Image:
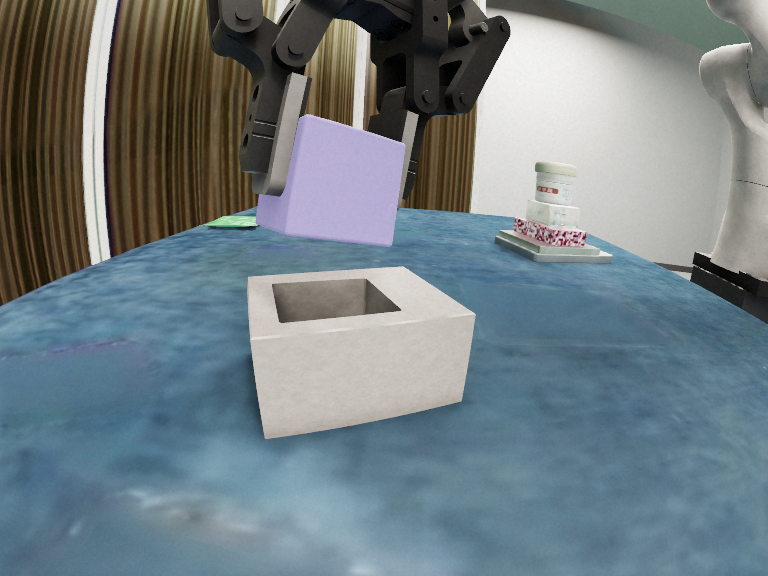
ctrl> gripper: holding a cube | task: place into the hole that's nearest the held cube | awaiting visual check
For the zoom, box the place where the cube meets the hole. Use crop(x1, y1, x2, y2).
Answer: crop(170, 100, 510, 440)
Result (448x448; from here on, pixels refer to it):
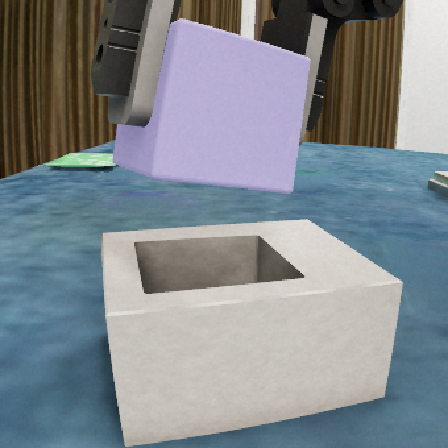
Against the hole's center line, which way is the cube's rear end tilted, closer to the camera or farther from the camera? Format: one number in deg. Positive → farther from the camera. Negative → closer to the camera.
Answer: 7
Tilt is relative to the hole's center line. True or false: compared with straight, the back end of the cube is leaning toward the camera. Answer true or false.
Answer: false
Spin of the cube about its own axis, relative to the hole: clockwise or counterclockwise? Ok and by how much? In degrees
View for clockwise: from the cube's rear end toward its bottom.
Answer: counterclockwise, 14 deg
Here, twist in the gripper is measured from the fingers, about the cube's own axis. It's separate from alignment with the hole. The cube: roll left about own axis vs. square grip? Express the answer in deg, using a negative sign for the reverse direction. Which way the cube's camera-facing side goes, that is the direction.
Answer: -1
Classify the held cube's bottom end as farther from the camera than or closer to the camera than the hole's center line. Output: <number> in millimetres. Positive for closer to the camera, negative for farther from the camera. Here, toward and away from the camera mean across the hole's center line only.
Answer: 8
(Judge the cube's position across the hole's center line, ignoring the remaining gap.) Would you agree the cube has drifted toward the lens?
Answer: Yes
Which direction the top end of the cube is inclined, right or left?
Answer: It is inclined to the right.
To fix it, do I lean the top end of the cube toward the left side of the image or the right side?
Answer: Left side
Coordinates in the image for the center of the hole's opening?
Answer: [210, 258]
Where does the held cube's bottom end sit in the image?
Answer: [195, 177]
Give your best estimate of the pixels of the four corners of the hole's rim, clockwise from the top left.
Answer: [131, 242], [258, 233], [306, 277], [144, 294]
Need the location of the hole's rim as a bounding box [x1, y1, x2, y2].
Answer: [131, 233, 306, 294]
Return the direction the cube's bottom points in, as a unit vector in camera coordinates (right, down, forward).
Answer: [-0.17, 0.97, 0.18]
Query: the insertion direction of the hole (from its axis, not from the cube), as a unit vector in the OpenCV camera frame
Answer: [-0.04, 0.95, 0.32]
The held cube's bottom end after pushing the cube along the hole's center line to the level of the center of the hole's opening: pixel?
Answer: [196, 268]
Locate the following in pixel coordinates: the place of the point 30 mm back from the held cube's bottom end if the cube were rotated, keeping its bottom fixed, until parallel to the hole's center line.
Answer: [197, 62]
